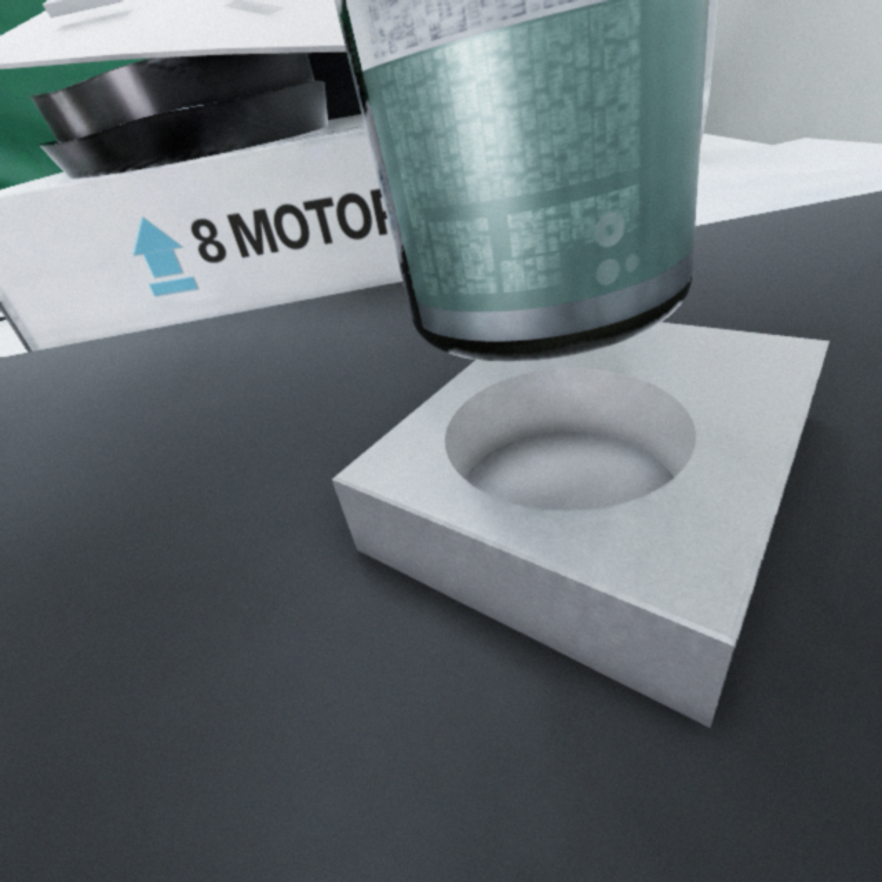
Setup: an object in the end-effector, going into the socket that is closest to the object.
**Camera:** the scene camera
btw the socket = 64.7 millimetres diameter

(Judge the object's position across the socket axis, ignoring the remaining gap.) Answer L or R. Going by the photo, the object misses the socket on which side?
L
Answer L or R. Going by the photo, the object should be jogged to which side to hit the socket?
R
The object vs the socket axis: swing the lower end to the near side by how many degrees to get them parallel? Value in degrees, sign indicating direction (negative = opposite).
-1
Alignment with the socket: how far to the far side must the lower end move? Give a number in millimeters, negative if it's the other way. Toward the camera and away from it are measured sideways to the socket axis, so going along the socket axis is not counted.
-4
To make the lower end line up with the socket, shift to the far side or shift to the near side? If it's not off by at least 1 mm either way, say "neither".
Near side
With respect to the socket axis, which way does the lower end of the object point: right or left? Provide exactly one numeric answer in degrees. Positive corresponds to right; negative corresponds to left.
3
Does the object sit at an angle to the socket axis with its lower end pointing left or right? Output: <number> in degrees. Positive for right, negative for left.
3
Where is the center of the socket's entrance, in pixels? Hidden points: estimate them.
(563, 426)
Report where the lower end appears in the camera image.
(545, 308)
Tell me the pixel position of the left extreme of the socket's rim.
(446, 431)
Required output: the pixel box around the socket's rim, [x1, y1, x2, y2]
[445, 368, 696, 510]
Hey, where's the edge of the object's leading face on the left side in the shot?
(425, 324)
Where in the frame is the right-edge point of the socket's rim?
(693, 421)
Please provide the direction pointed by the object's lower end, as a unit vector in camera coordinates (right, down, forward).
[0.20, 0.81, 0.54]
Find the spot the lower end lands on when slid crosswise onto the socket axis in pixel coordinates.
(560, 314)
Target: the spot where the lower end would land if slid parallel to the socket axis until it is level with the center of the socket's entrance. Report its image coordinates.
(549, 418)
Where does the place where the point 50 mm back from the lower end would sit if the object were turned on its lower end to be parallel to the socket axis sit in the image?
(534, 54)
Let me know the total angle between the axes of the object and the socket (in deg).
3 deg
